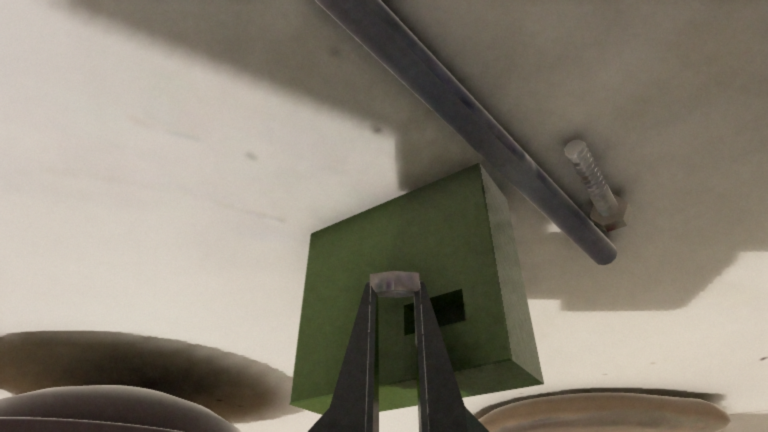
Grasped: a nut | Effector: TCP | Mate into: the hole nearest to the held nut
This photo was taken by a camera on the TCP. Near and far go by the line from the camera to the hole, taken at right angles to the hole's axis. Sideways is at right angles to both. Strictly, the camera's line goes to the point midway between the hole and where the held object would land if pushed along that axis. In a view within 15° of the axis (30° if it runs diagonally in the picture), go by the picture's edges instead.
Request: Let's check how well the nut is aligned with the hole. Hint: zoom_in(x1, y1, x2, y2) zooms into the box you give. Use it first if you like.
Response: zoom_in(360, 200, 510, 350)
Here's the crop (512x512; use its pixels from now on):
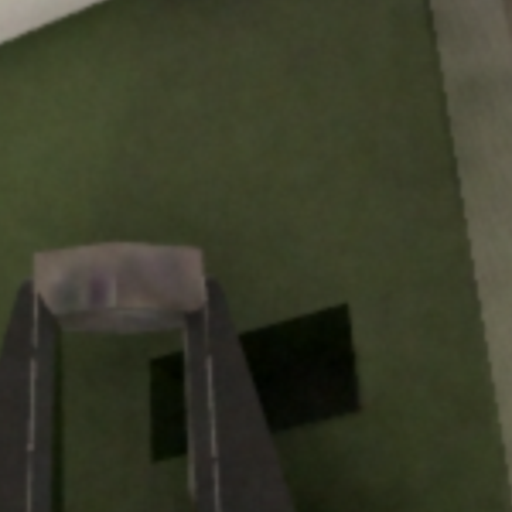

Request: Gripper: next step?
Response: Swing the nut's rear end 12 deg up in the image and 11 deg away from the camera, pivoting on its leading end. Turn it 10 deg counterclockwise, as seen from its rear end. Shift the nut 0.003 m toward the camera. Then push it straight in.

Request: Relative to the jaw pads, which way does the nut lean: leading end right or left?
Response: right
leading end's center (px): (163, 299)
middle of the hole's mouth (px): (248, 383)
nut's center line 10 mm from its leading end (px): (80, 280)
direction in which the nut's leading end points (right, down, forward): [0.56, 0.24, 0.79]
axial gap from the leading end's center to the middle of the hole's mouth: 0.010 m
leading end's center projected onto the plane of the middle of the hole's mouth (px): (234, 352)
